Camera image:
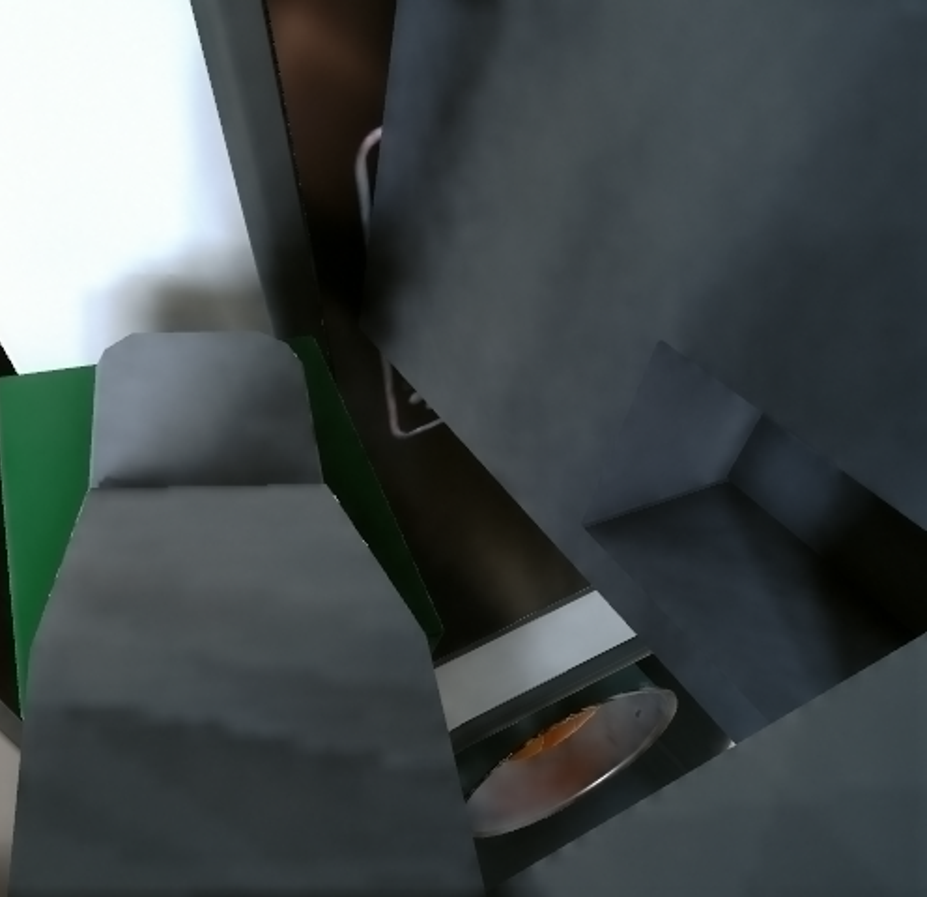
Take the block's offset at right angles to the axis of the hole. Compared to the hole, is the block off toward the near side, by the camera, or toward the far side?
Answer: Toward the far side, 22.3 mm.

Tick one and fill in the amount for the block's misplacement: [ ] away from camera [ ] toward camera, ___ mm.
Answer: Away from camera, 22.3 mm

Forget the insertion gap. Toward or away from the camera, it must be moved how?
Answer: Toward the camera

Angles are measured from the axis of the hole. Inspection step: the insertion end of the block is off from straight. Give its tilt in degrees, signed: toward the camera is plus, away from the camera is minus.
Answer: 2°

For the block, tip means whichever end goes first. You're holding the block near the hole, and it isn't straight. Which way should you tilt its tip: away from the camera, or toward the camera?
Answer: away

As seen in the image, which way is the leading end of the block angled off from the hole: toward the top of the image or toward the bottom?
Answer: bottom

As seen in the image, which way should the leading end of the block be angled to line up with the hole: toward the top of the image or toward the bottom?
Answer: top

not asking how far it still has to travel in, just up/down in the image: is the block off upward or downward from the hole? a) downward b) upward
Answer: b

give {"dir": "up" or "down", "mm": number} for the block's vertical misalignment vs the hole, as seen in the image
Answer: {"dir": "up", "mm": 16.7}

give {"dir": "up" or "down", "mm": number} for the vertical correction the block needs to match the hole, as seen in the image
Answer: {"dir": "down", "mm": 16.7}

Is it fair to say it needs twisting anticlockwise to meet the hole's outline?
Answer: Yes
